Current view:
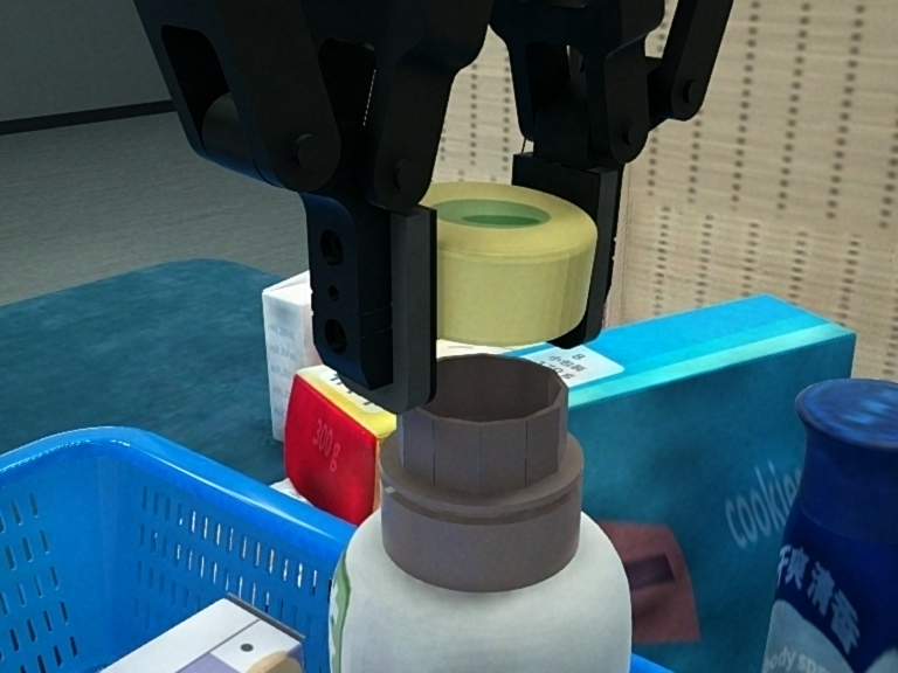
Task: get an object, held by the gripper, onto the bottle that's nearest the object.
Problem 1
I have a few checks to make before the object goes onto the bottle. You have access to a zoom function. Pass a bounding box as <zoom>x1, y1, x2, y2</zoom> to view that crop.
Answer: <zoom>270, 110, 670, 510</zoom>
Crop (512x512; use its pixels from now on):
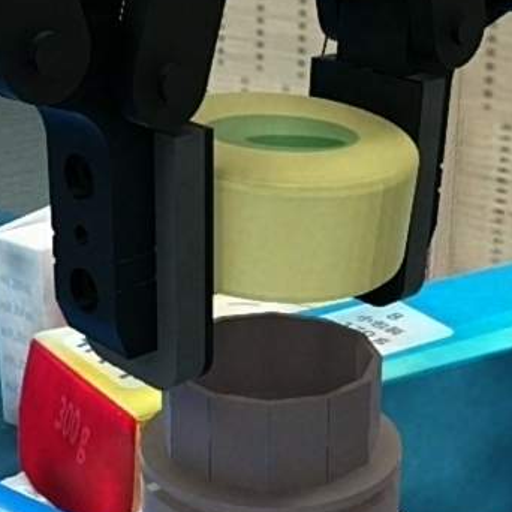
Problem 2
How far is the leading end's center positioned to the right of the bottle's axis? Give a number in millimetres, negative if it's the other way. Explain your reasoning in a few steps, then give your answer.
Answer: Leading end at [269, 245], bottle at [270, 354]
Gap along the axis ≈ 17.8 mm
Pushed straight on, it lands at [268, 352]
Its miss has a component of 2.0 px left
Scale that way ≈ 6.42 px/mm
Offset = 2.0 / 6.42 = 0.3 mm
So: -0.3
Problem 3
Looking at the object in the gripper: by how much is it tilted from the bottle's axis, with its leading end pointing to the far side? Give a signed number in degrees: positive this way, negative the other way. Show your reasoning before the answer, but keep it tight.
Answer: If it were straight, the object would be seen about 70° from end-on
It's seen about 65° from end-on
Its top leans 70 - 65 = 5° to the near side, so its leading end points to the far side
So: 5
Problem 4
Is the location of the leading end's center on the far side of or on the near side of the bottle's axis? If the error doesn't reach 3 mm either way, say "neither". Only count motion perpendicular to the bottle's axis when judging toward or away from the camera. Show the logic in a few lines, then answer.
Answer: Leading end at [269, 245], bottle at [270, 354]
Gap along the axis ≈ 17.8 mm
Pushed straight on, it lands at [268, 352]
Its miss has a component of 1.5 px to the far side
Scale that way ≈ 2.69 px/mm
Offset = 1.5 / 2.69 = 0.6 mm
So: neither
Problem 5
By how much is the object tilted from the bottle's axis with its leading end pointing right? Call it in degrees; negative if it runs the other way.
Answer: -5
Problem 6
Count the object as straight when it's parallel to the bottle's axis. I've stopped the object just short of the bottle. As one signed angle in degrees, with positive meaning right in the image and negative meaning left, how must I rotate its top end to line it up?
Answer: -5°
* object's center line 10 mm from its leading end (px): [275, 183]
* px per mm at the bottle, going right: 6.4
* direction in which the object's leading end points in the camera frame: [-0.08, 0.89, 0.45]
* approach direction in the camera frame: [0.00, 0.93, 0.37]
